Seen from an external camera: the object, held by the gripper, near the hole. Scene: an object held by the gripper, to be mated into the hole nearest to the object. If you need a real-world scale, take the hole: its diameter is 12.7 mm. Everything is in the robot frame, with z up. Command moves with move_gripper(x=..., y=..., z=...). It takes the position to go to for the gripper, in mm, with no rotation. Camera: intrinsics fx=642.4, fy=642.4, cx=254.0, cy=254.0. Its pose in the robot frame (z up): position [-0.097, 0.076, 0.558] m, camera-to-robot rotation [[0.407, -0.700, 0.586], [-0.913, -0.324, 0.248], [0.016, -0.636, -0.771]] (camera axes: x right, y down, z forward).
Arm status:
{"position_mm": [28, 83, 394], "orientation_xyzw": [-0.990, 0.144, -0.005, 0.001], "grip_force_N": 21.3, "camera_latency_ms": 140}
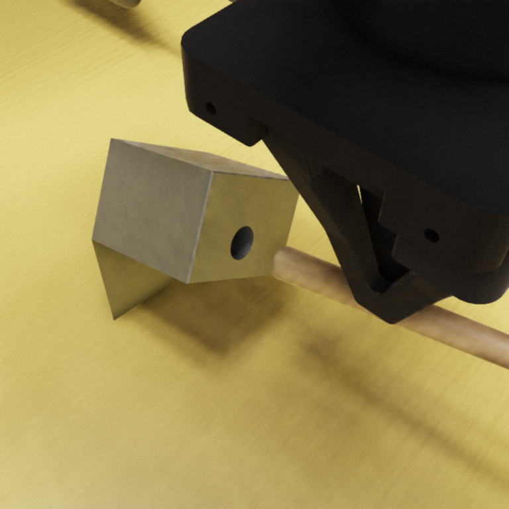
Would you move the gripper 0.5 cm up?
move_gripper(x=28, y=83, z=399)
